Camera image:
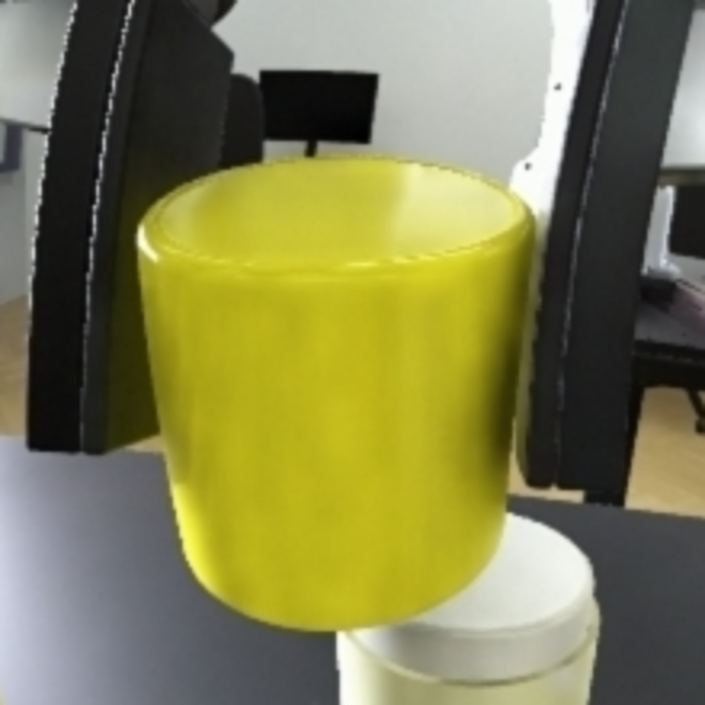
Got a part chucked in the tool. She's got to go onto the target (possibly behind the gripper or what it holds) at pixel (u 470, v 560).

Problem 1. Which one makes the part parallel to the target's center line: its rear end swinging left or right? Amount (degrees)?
Right, 2 degrees
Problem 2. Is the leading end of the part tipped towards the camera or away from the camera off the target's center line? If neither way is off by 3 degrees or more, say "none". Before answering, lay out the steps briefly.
If it were straight, the part would be seen about 63° from end-on
It's seen about 52° from end-on
Its rear end leans 63 - 52 = 11° towards the camera, so its leading end points away from the camera
Answer: Away
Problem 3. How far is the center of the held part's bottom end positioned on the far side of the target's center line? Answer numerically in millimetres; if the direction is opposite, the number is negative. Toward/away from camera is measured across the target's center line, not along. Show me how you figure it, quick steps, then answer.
Leading end at [342, 511], target at [470, 560]
Gap along the axis ≈ 5.8 mm
Pushed straight on, it lands at [343, 565]
Its miss has a component of 7.9 px towards the camera
Scale that way ≈ 5.26 px/mm
Offset = 7.9 / 5.26 = 1.5 mm
Answer: -1.5
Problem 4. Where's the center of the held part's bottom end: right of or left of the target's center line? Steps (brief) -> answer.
Leading end at [342, 511], target at [470, 560]
Gap along the axis ≈ 5.8 mm
Pushed straight on, it lands at [343, 565]
Its miss has a component of 127.3 px left
Scale that way ≈ 10.23 px/mm
Offset = 127.3 / 10.23 = 12.4 mm
Answer: Left
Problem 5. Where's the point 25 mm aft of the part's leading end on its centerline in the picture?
[336, 249]
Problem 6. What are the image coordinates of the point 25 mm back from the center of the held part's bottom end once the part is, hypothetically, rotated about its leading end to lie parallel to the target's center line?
[353, 234]
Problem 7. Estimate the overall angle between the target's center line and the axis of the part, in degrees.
12 degrees
